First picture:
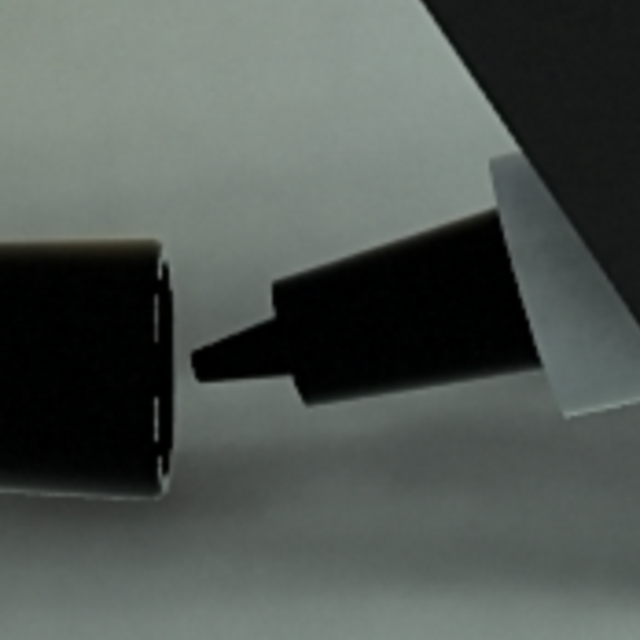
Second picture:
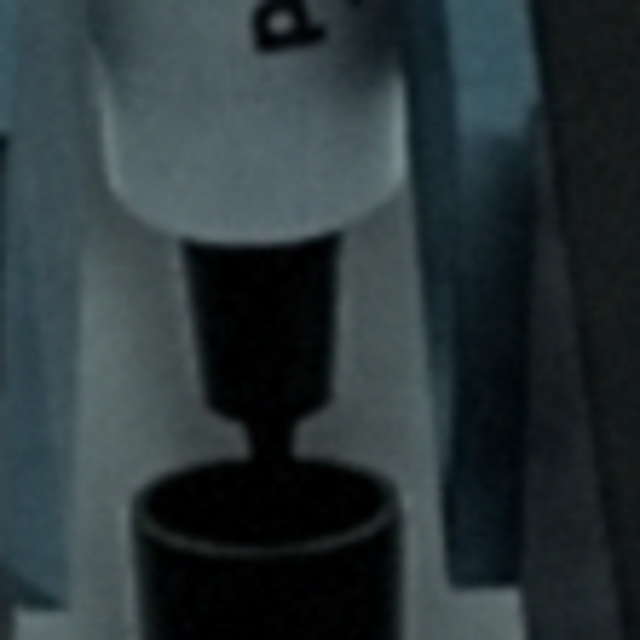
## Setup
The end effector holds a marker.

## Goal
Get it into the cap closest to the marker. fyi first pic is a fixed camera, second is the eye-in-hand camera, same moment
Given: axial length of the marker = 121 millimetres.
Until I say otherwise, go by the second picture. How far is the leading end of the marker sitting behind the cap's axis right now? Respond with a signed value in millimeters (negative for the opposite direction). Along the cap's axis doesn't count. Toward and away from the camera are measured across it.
-0.3

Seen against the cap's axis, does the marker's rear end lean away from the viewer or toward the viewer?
Toward
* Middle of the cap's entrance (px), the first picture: [165, 368]
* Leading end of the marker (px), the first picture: [195, 367]
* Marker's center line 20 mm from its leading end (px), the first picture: [528, 286]
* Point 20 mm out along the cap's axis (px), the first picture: [507, 374]
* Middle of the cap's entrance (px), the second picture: [265, 501]
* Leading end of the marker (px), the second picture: [272, 471]
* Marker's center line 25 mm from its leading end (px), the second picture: [251, 81]
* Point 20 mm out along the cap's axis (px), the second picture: [249, 156]
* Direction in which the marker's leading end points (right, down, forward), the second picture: [0.06, 0.90, 0.43]
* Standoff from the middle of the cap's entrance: 1.9 mm
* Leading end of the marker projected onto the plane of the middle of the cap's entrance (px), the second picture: [273, 503]
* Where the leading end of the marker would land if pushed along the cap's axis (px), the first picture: [164, 367]

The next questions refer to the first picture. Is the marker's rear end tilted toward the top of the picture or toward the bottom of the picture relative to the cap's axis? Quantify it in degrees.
Up, 15°

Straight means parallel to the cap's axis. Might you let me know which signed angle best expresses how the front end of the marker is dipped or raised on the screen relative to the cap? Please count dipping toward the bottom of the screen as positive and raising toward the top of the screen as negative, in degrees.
+15°
